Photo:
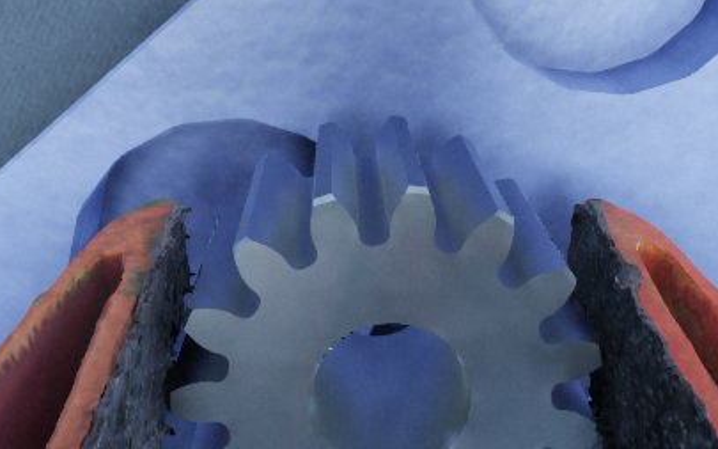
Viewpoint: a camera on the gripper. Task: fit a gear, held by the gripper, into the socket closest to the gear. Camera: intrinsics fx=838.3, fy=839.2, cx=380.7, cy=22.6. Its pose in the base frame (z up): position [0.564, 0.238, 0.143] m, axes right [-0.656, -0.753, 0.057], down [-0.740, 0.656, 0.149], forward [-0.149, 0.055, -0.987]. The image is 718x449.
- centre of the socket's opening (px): (229, 272)
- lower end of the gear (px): (376, 278)
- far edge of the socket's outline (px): (218, 418)
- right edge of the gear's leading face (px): (542, 289)
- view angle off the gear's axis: 26 degrees
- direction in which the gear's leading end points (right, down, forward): [-0.05, -0.16, 0.99]
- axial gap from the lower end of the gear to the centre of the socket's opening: 11.9 mm
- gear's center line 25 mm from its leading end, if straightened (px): (390, 395)
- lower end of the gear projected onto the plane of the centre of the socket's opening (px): (372, 240)
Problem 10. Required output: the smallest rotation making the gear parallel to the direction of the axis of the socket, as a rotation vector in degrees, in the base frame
[0, 0, 0]
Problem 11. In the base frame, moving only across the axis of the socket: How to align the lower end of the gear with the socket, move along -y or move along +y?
+y
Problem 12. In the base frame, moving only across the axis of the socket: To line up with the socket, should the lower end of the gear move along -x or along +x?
+x
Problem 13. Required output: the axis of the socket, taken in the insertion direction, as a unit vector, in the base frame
[0.00, 0.00, -1.00]
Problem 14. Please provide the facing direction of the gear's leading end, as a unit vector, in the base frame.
[0.01, -0.01, -1.00]
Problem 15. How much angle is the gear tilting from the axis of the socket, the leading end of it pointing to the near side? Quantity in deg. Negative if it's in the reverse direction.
0
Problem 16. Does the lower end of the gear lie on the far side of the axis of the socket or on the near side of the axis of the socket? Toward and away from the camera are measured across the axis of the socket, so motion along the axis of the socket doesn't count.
near side
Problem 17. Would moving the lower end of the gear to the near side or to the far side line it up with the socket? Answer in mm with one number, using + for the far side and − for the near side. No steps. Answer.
6.1
